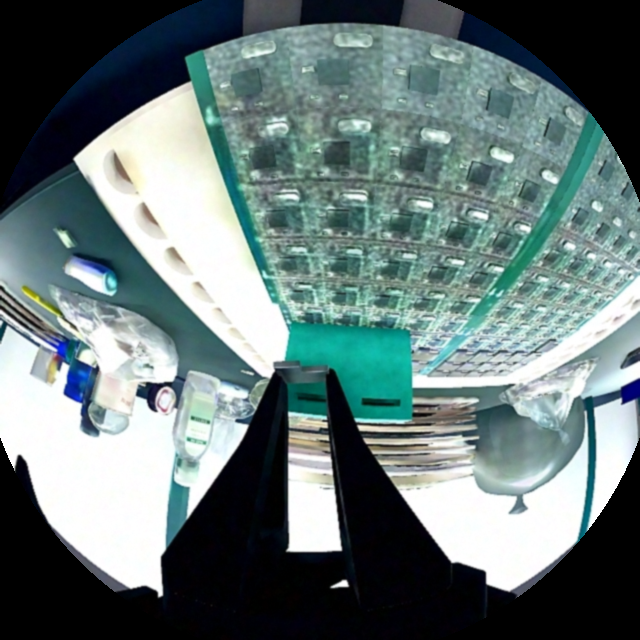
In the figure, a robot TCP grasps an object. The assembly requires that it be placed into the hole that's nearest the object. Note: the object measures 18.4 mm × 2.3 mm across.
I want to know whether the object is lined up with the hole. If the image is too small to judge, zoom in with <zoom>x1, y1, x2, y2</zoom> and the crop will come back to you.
<zoom>260, 340, 360, 440</zoom>
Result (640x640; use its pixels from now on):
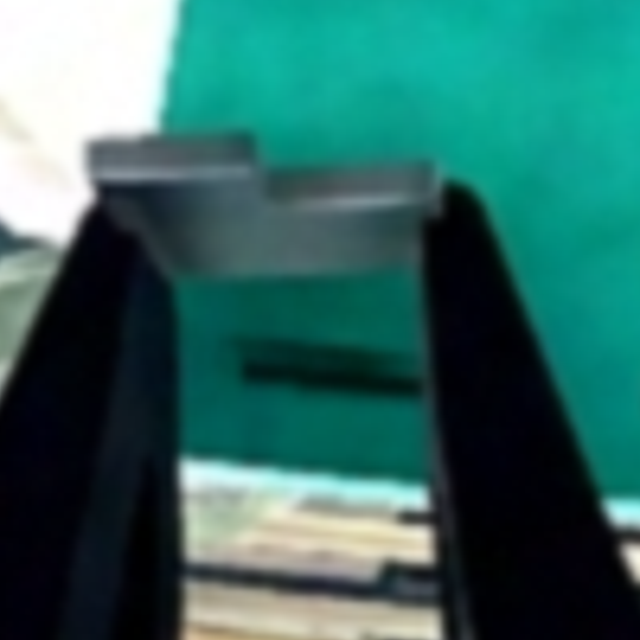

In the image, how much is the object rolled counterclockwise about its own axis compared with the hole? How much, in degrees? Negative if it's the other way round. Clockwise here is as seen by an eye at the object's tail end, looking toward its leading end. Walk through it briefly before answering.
Across its leading end, its midline runs from [147, 265] to [437, 250]
Matched to the hole, that would run from [149, 242] to [437, 273]
So it's rolled about 9° counterclockwise
So: +9

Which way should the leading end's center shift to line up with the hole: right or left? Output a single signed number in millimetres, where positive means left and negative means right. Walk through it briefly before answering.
Leading end at [291, 259], hole at [342, 369]
Gap along the axis ≈ 22.7 mm
Pushed straight in, it lands at [323, 329]
Its miss has a component of 19.4 px left
Scale that way ≈ 12.97 px/mm
Offset = 19.4 / 12.97 = 1.5 mm
So: -1.5

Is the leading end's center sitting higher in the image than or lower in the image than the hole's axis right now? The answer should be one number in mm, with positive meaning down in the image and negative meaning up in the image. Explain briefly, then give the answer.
Leading end at [291, 259], hole at [342, 369]
Gap along the axis ≈ 22.7 mm
Pushed straight in, it lands at [323, 329]
Its miss has a component of 40.0 px up in the image
Scale that way ≈ 12.58 px/mm
Offset = 40.0 / 12.58 = 3.2 mm
So: -3.2

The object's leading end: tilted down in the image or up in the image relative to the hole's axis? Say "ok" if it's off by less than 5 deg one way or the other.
ok

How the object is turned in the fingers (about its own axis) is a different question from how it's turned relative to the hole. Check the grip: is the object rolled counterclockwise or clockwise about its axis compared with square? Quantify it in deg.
counterclockwise, 1 deg
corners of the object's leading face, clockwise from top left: [147, 247], [436, 233], [439, 268], [147, 282]
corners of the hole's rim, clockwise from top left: [220, 333], [472, 358], [468, 403], [213, 377]
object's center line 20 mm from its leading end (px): [261, 152]
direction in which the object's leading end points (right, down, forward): [0.02, 0.51, 0.86]
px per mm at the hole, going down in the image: 12.6
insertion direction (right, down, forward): [0.05, 0.48, 0.88]
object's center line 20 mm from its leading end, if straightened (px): [249, 163]
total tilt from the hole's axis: 3 deg
